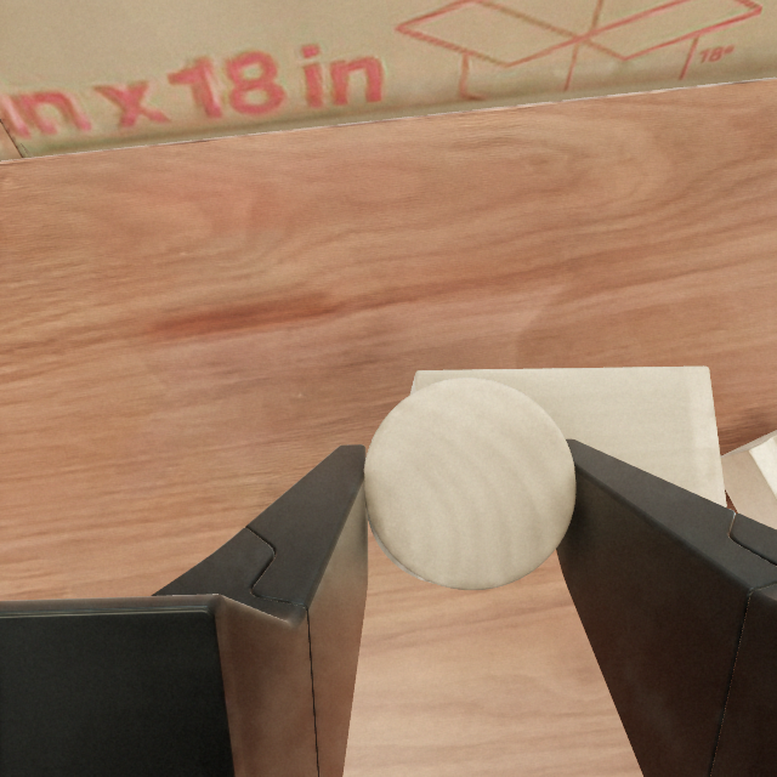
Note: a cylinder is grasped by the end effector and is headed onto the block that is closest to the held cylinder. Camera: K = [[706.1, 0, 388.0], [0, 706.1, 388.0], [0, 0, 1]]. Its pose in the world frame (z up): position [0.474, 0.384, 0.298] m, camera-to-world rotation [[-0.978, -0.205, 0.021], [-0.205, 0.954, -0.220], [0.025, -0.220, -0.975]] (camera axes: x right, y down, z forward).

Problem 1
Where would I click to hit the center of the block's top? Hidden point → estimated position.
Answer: [569, 438]
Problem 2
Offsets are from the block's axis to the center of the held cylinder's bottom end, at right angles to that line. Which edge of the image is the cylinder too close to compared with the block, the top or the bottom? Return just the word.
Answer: bottom
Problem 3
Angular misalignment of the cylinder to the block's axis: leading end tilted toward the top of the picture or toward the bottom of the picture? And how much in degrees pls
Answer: 0°
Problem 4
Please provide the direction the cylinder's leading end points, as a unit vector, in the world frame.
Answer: [-0.01, 0.01, -1.00]
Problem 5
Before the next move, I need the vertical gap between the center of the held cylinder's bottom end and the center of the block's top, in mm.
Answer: 14.5 mm
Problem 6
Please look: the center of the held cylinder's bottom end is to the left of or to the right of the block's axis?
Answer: Left
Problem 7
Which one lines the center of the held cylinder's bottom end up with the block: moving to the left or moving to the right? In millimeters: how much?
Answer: Right, 26.2 mm
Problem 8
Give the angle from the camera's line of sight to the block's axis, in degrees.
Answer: 18°
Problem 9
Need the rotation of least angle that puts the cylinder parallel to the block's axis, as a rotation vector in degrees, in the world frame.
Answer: [0, 0, 0]
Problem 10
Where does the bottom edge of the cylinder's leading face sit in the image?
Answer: [449, 585]
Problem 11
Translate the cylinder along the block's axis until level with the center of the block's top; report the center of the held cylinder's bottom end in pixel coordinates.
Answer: [440, 505]
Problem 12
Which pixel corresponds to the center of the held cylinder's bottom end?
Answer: [448, 500]
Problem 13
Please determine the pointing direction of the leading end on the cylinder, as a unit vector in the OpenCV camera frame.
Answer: [-0.02, 0.23, 0.97]
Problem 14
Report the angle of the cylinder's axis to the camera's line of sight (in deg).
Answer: 7°
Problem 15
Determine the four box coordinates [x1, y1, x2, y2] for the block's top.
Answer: [414, 364, 729, 517]
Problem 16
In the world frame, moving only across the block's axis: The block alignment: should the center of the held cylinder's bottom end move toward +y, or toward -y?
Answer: -y
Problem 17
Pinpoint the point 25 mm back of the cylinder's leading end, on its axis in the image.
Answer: [466, 487]
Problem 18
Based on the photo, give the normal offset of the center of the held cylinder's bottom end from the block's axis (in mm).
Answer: 29.3 mm
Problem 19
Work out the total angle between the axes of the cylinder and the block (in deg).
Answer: 1°
